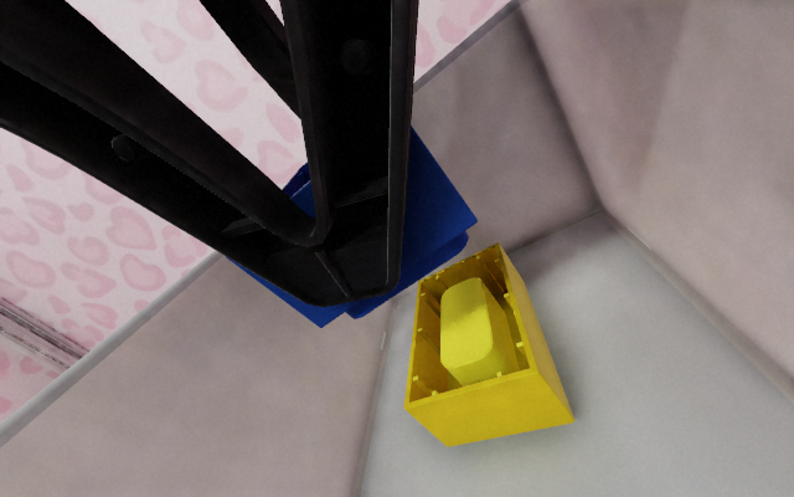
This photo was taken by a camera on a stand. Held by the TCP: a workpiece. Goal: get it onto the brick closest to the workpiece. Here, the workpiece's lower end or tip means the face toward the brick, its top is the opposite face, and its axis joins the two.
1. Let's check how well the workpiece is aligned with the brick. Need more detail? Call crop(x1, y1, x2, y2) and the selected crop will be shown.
crop(160, 27, 630, 497)
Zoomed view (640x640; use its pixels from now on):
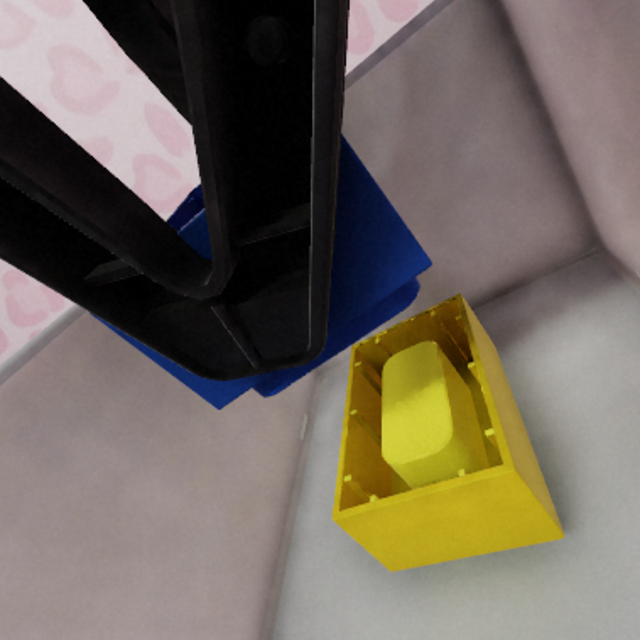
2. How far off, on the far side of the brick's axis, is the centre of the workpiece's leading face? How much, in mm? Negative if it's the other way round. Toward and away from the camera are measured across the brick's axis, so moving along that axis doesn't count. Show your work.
Lower end at (326, 279), brick at (406, 387)
Gap along the axis ≈ 30.0 mm
Pushed straight on, it lands at (414, 390)
Its miss has a component of 6.9 px to the near side
Scale that way ≈ 3.22 px/mm
Offset = 6.9 / 3.22 = 2.1 mm
=> -2.1
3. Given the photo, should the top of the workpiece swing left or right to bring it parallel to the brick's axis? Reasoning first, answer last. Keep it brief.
Lower end at (326, 279)
10 mm back along its center line: (288, 237)
If it were straight, that would be at (290, 234)
The difference has a component of 3.1 px left
At about 6.15 px/mm, that's 3.1 / 6.15 = 0.5 mm
Its top leans asin(0.5 / 10) = 3° that way, so its lower end points right
=> Right
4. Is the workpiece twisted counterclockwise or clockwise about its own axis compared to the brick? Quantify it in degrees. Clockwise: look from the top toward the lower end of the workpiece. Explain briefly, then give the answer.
Across its lower end, its midline runs from (268, 321) to (390, 232)
Matched to the brick, that would run from (269, 313) to (392, 238)
So it's rolled about 10° counterclockwise
=> 10° counterclockwise
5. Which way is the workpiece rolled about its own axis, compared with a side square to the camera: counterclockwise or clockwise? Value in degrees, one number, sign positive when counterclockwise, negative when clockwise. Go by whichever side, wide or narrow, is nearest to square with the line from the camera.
-14
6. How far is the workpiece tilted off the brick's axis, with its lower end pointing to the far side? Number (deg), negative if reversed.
4
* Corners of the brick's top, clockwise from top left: (350, 345), (461, 291), (517, 470), (330, 521)
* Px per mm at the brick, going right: 4.9
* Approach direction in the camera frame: [0.59, 0.72, 0.36]
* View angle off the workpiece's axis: 67°
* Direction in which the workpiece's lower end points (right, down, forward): [0.62, 0.66, 0.43]
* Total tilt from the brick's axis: 5°
